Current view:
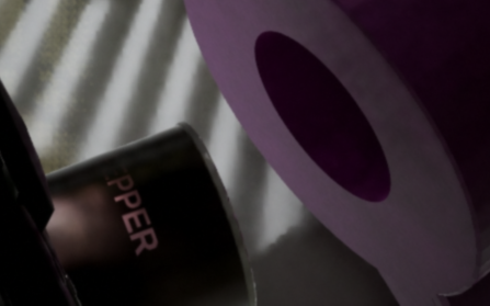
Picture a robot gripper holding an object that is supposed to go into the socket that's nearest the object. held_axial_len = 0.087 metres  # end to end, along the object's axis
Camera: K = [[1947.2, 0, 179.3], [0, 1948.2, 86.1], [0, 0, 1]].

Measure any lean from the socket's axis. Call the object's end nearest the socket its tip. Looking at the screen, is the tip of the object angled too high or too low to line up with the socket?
Too low
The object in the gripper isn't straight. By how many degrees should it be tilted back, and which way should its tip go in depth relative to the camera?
6.8°, tip away from the camera
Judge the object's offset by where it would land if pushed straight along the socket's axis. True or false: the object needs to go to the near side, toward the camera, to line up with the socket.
True
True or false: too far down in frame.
True
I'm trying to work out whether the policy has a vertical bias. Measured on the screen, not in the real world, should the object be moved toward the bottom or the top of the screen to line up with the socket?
Top
